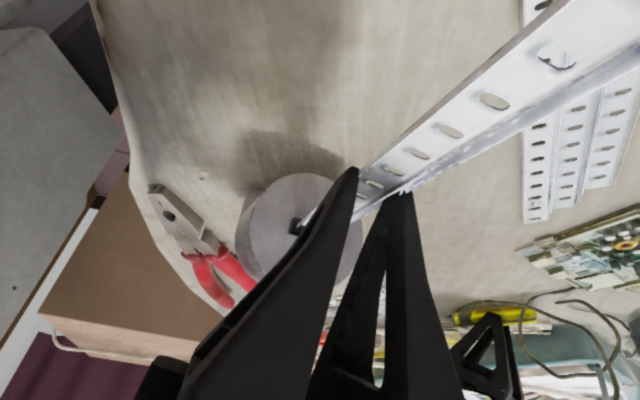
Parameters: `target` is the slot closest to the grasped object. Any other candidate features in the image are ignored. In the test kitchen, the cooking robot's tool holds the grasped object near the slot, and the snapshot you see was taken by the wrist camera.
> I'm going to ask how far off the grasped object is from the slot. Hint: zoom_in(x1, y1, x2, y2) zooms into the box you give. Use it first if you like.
zoom_in(260, 180, 360, 280)
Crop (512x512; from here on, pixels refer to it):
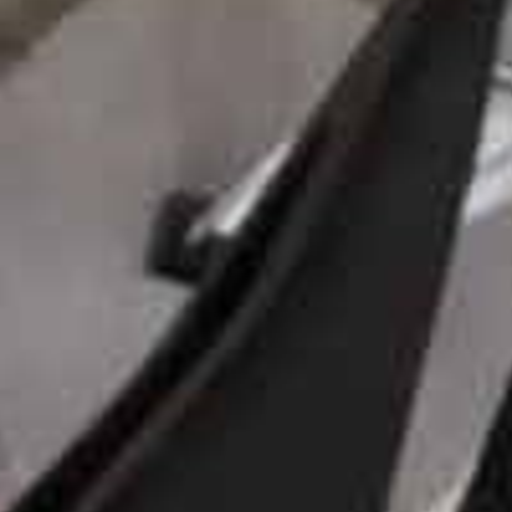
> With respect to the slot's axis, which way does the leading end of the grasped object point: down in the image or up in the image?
Down
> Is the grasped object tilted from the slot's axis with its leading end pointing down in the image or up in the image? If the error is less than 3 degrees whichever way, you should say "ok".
Down
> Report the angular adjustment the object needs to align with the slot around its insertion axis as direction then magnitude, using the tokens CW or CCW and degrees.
CCW 4
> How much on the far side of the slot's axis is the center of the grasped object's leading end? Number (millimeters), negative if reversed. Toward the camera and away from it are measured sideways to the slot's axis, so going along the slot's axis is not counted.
0
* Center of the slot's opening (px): [255, 262]
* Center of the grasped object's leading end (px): [258, 259]
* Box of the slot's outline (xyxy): [154, 194, 352, 328]
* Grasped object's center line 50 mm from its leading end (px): [428, 142]
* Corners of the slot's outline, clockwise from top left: [175, 194], [352, 253], [333, 328], [154, 271]
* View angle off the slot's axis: 20 degrees
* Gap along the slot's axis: 1 mm
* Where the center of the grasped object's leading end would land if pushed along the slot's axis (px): [256, 260]
